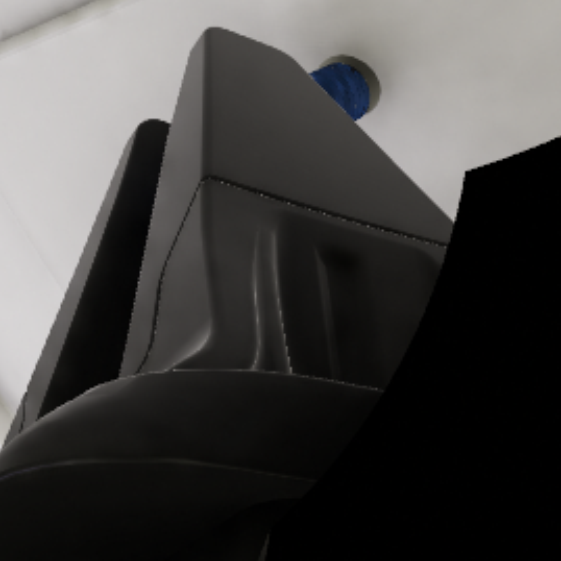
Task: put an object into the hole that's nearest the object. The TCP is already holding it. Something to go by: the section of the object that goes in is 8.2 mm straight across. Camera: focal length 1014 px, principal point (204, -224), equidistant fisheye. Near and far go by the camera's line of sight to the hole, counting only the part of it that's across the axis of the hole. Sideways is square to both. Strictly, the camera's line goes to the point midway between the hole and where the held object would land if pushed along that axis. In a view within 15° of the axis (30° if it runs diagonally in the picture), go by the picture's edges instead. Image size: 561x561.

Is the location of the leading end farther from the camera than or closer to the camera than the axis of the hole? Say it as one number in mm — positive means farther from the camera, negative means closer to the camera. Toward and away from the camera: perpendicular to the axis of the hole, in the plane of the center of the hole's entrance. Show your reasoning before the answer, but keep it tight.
Leading end at (342, 92), hole at (347, 86)
Gap along the axis ≈ 1.7 mm
Pushed straight in, it lands at (347, 86)
Its miss has a component of 0.4 px farther from the camera
Scale that way ≈ 6.14 px/mm
Offset = 0.4 / 6.14 = 0.1 mm
Answer: +0.1
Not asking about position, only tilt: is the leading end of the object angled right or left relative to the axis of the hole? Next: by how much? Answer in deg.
Right, 14 degrees
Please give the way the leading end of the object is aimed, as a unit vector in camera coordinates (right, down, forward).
[0.60, 0.02, 0.80]
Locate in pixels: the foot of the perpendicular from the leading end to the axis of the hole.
(342, 92)
